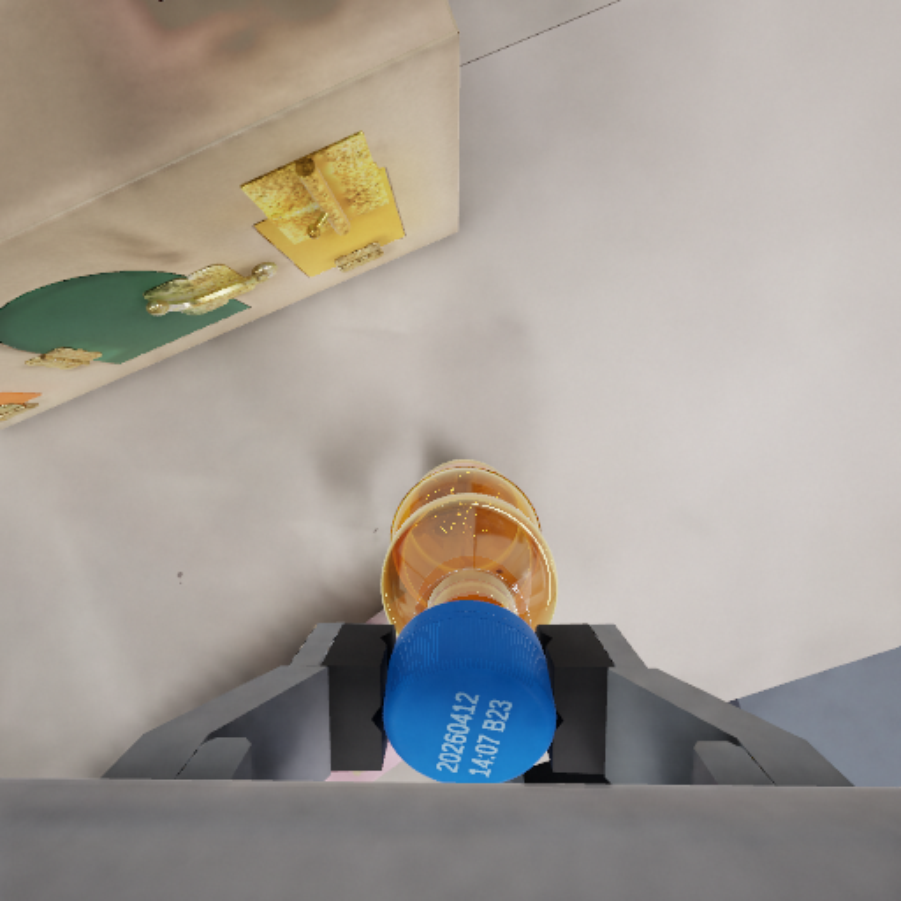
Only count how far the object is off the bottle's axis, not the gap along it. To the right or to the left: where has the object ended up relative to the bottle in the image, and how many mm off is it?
To the left, 1.3 mm

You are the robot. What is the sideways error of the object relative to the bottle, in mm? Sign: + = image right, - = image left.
-1.3 mm

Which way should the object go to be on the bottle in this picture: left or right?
right

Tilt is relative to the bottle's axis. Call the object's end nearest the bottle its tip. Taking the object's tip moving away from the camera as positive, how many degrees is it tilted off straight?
-14°

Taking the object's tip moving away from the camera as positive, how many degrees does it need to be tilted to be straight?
14°

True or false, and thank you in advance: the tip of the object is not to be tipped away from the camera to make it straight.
False

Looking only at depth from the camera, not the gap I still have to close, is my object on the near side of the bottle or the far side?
It's on the near side.

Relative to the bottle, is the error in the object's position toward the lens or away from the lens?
Toward the lens

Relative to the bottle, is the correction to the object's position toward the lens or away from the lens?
Away from the lens
